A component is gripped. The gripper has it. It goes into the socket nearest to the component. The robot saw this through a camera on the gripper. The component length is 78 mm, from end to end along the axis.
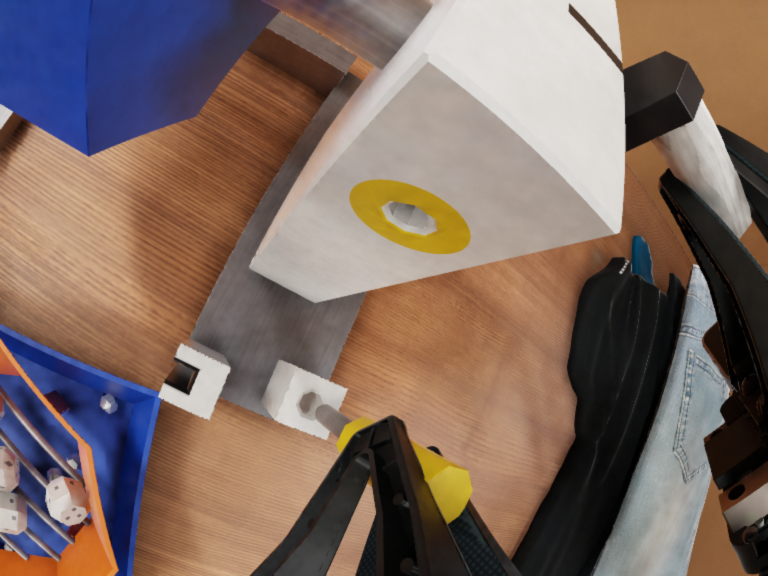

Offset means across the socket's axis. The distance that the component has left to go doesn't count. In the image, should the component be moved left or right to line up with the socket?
Left

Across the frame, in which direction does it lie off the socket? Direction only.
right

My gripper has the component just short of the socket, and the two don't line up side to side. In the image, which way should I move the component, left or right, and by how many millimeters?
Left, 1.5 mm

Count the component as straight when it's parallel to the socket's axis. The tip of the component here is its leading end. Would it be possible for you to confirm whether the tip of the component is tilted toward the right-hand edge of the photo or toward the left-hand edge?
It is tilted toward the left-hand edge.

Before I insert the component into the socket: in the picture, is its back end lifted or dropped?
Dropped

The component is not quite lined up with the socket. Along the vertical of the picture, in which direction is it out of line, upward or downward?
Downward
